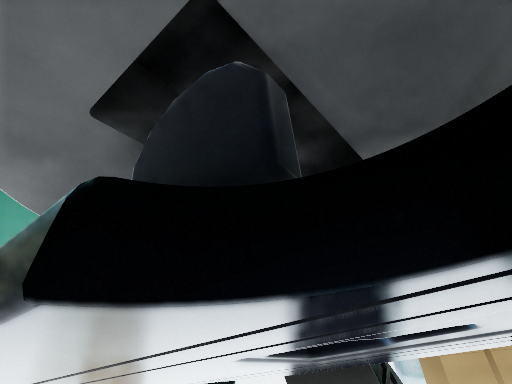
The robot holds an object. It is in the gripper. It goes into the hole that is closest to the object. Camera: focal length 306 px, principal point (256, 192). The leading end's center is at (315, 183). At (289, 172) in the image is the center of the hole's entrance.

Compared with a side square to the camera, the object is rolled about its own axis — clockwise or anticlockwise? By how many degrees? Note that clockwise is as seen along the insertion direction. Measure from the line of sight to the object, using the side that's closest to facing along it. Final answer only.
23 deg anticlockwise
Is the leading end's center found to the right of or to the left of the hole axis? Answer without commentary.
Right
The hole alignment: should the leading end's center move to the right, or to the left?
Left
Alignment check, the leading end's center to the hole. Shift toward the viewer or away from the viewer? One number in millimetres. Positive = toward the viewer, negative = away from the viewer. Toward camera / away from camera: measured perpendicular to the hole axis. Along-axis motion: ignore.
2
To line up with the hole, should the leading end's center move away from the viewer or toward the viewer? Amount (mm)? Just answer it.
2 mm toward
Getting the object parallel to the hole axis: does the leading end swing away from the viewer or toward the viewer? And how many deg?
1 deg toward
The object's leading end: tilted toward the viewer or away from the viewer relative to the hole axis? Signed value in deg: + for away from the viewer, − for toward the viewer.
1
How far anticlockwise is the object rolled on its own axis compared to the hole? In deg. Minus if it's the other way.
-1
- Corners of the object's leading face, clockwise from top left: (165, 103), (216, 58), (393, 225), (358, 238)
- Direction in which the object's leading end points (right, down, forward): [-0.08, -0.83, 0.55]
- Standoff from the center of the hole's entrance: 2 mm
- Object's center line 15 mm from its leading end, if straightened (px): (331, 257)
